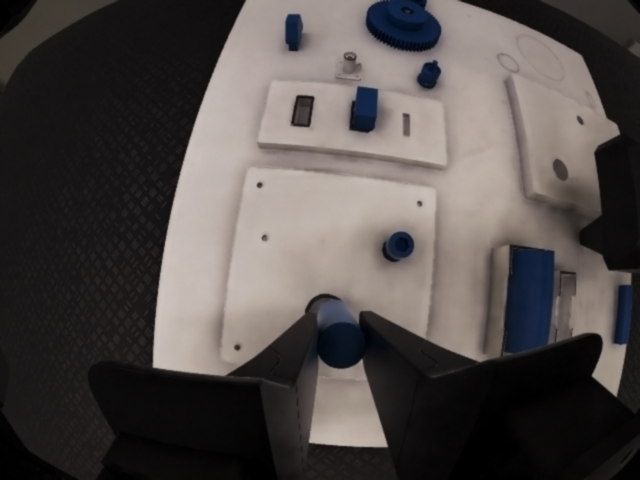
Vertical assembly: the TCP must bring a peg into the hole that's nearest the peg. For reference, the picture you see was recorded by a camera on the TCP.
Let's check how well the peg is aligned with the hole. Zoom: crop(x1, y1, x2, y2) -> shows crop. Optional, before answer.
crop(270, 280, 370, 380)
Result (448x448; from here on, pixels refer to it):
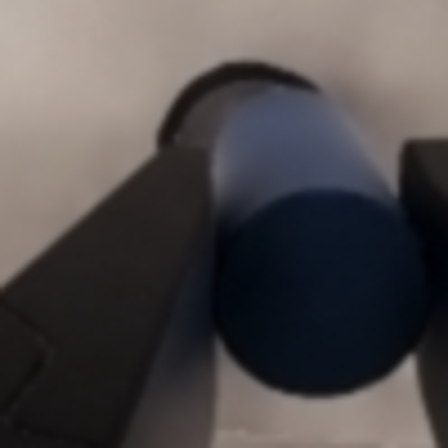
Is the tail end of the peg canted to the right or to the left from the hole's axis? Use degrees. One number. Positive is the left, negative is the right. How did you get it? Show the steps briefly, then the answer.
Leading end at x=288, y=159
30 mm back along its center line: x=306, y=231
If it were straight, that would be at x=302, y=193
The difference has a component of 4.4 px to the right
At about 11.82 px/mm, that's 4.4 / 11.82 = 0.4 mm
Its tail end leans asin(0.4 / 30) = 1° that way, so its leading end points to the left
Final answer: -1
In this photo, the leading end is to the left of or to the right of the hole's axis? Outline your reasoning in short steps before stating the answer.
Leading end at x=288, y=159, hole at x=251, y=157
Gap along the axis ≈ 10.2 mm
Pushed straight in, it lands at x=284, y=150
Its miss has a component of 33.0 px to the right
Scale that way ≈ 8.69 px/mm
Offset = 33.0 / 8.69 = 3.8 mm
Final answer: Right
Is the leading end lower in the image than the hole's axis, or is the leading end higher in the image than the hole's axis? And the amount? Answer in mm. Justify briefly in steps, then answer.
Leading end at x=288, y=159, hole at x=251, y=157
Gap along the axis ≈ 10.2 mm
Pushed straight in, it lands at x=284, y=150
Its miss has a component of 7.2 px toward the top of the picture
Scale that way ≈ 8.56 px/mm
Offset = 7.2 / 8.56 = 0.8 mm
Final answer: Higher, 0.8 mm
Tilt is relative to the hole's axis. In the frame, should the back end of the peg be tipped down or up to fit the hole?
up
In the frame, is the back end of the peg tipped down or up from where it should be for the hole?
down
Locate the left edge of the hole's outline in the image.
x=172, y=157
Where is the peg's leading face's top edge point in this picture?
x=288, y=86
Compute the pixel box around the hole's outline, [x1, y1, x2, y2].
[173, 80, 330, 235]
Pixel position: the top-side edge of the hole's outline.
x=251, y=79
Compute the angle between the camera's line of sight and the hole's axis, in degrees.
6°
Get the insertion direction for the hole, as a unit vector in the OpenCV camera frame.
[0.01, 0.16, 0.99]
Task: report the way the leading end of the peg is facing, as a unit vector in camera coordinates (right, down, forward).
[0.00, 0.05, 1.00]
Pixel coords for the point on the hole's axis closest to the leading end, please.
x=253, y=167
